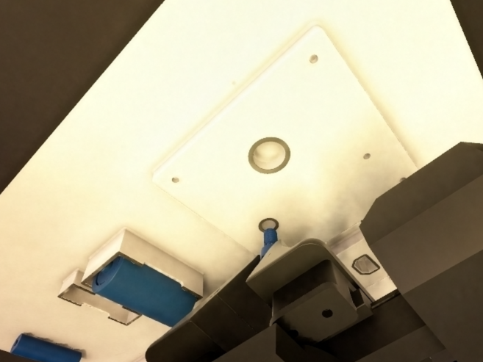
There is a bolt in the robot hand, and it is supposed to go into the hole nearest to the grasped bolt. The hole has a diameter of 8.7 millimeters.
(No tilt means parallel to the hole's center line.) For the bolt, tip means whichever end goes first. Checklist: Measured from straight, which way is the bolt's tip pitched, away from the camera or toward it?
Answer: The tip is pitched 13.1° away from the camera.
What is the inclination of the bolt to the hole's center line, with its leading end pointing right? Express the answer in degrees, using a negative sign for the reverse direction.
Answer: 3.6
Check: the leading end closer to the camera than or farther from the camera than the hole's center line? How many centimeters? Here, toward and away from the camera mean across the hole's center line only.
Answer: Farther, 0.41 cm
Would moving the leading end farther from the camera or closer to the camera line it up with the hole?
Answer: Closer
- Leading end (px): (270, 233)
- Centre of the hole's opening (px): (268, 225)
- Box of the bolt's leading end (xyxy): [263, 227, 276, 239]
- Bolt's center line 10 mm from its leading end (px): (270, 242)
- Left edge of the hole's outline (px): (261, 227)
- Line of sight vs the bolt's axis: 32.0 degrees
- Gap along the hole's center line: 0.28 cm
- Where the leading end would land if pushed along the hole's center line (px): (269, 230)
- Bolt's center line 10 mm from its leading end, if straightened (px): (272, 245)
